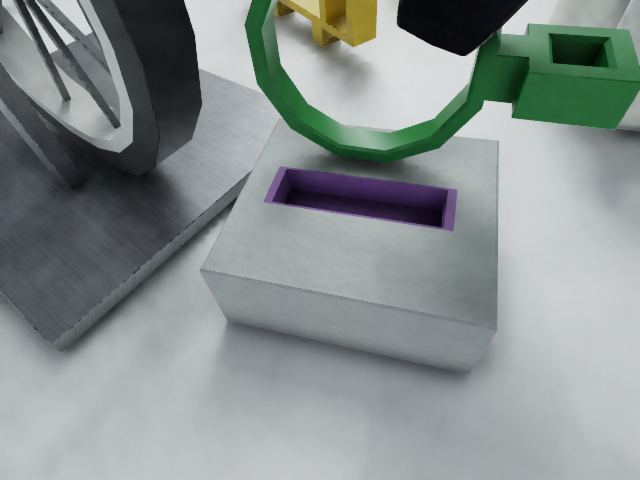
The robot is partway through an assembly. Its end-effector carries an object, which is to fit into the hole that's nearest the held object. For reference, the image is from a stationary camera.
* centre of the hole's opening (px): (359, 195)
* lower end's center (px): (364, 148)
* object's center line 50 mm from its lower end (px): (368, 10)
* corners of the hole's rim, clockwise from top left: (286, 168), (448, 190), (444, 227), (271, 201)
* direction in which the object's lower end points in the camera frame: [0.07, 0.60, 0.80]
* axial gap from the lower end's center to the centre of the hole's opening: 0.0033 m
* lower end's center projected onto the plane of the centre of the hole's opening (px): (364, 155)

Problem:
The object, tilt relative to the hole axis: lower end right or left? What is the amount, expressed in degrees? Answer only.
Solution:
0 degrees

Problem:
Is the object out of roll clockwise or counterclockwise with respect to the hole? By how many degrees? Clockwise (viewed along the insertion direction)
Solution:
clockwise, 2 degrees

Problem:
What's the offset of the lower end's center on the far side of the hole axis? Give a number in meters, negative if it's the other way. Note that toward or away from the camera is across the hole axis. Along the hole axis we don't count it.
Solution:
0.0213

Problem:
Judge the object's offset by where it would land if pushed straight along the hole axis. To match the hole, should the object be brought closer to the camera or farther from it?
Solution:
Closer

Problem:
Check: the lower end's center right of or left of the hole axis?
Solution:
right
